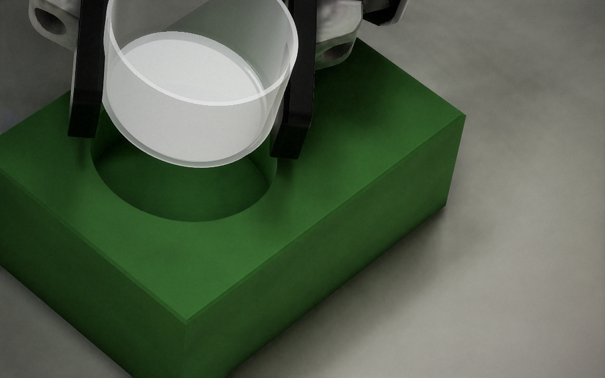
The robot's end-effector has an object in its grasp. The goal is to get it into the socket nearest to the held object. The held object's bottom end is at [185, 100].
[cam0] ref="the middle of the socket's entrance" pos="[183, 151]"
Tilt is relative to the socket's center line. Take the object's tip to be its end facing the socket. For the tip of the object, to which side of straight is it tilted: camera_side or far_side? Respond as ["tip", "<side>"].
["tip", "far_side"]

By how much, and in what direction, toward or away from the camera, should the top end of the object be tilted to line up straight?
5.0° away from the camera

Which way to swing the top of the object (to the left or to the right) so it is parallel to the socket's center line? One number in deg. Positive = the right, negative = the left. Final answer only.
-4.9

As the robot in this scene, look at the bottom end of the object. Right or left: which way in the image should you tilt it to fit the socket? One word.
right

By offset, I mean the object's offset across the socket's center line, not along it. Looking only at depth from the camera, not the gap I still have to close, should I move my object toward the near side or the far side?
Toward the near side.
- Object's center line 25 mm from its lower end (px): [201, 34]
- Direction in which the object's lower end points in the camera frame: [-0.18, 0.59, 0.79]
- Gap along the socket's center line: 11 mm
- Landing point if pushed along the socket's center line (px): [183, 130]
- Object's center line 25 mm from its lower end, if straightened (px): [192, 27]
